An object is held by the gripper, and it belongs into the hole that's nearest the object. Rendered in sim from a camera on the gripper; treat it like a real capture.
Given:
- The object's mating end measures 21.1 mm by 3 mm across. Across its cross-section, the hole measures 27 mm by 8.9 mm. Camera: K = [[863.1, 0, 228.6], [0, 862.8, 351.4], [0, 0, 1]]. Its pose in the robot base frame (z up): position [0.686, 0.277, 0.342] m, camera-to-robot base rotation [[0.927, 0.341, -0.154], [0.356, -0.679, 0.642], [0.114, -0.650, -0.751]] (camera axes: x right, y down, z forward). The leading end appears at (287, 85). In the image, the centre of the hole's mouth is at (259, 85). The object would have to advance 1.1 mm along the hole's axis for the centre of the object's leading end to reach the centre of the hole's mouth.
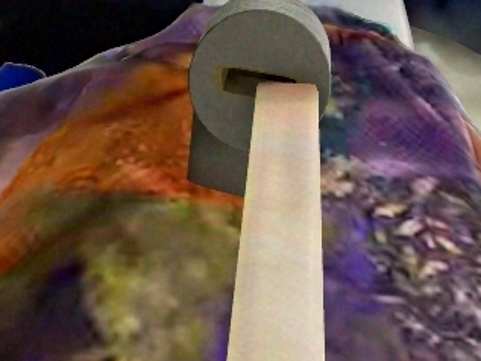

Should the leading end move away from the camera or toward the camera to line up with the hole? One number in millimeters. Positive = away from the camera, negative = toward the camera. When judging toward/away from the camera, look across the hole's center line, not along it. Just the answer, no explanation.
+2
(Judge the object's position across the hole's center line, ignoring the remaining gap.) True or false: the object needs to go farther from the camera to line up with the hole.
True
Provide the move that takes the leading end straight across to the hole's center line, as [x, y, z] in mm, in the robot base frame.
[-9.5, -2.8, -1.7]
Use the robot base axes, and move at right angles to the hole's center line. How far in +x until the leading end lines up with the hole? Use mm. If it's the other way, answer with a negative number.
-10
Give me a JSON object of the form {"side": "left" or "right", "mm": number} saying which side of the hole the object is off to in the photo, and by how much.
{"side": "right", "mm": 10}
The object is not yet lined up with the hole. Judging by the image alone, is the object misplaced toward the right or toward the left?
Toward the right
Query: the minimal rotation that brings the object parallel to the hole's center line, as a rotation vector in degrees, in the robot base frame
[-6, -2, -2]
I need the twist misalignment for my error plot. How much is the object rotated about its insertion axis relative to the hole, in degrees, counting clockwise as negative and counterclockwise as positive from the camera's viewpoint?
7°
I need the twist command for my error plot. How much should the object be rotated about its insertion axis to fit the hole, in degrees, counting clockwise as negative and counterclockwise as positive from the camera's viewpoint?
-7°
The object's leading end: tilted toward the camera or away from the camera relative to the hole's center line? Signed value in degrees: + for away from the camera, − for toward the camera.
-6
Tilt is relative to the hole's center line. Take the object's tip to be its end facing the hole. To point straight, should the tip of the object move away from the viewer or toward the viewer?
away
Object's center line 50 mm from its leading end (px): (284, 151)
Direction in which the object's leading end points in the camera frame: [0.07, -0.64, 0.77]
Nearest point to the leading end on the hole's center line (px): (258, 86)
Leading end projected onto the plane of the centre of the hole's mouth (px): (287, 85)
